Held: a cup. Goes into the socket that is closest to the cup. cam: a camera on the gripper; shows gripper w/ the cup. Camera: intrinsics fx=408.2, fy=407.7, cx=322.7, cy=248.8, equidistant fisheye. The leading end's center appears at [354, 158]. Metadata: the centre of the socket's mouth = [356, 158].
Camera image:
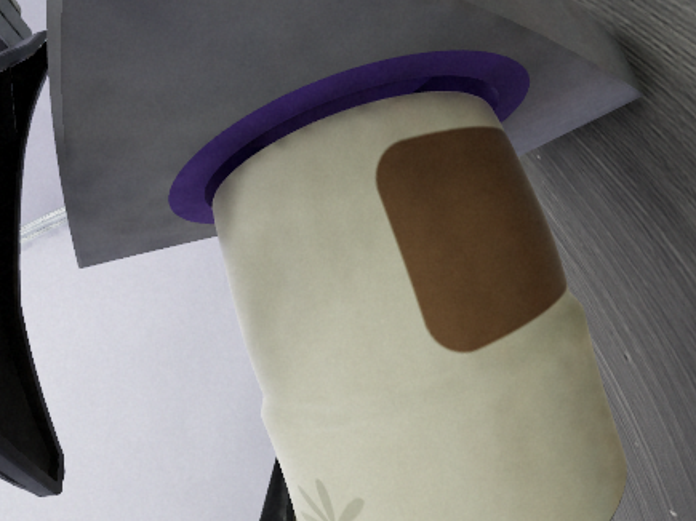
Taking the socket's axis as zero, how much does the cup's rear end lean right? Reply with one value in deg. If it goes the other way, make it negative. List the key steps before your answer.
Leading end at [354, 158]
50 mm back along its center line: [425, 374]
If it were straight, that would be at [428, 372]
The difference has a component of 3.2 px left
At about 4.58 px/mm, that's 3.2 / 4.58 = 0.7 mm
Its rear end leans asin(0.7 / 50) = 1° that way, so its leading end points right
Final answer: -1
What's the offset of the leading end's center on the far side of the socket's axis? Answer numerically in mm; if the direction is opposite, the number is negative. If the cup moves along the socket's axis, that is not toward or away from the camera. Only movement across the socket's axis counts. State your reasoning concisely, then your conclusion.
Leading end at [354, 158], socket at [356, 158]
Gap along the axis ≈ 1.0 mm
Pushed straight in, it lands at [352, 154]
Its miss has a component of 5.2 px closer to the camera
Scale that way ≈ 1.2 px/mm
Offset = 5.2 / 1.2 = 4.3 mm
Final answer: -4.3
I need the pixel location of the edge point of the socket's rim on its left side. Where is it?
[219, 211]
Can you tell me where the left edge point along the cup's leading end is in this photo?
[227, 205]
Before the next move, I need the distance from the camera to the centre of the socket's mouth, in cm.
9.6 cm
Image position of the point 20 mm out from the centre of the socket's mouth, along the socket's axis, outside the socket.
[385, 239]
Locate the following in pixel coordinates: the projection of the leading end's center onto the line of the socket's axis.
[357, 162]
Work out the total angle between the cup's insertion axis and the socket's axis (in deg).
1°
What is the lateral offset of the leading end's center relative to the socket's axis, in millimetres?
4.3 mm
